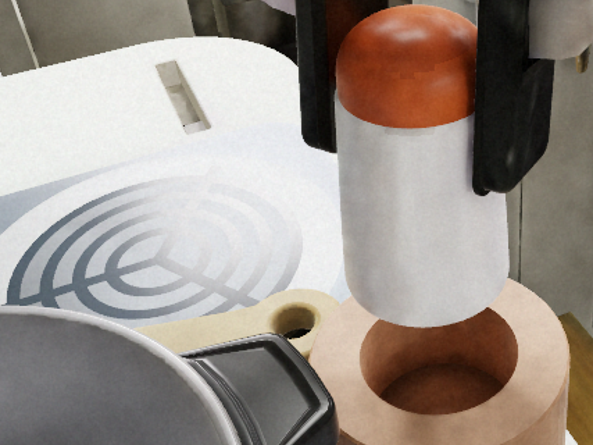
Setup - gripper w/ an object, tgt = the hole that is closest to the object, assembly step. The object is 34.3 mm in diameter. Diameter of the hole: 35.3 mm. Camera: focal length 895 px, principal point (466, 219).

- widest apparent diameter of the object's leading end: 160 px
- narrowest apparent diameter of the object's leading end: 107 px
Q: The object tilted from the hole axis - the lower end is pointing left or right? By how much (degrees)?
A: 1 degree left
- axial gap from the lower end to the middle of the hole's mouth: 19.7 mm
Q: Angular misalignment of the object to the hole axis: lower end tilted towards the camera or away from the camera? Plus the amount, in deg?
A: 0 degrees
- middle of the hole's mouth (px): (438, 351)
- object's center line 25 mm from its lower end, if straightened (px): (419, 179)
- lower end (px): (427, 274)
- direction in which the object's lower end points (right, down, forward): [0.02, 0.78, 0.62]
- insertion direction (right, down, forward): [0.03, 0.78, 0.63]
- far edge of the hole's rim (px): (434, 296)
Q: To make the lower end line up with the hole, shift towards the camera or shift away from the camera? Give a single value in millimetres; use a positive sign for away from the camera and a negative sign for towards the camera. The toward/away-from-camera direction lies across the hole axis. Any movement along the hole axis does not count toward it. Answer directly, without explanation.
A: -3.9
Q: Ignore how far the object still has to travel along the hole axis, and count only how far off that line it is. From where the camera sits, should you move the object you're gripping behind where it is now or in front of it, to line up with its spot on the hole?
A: In front
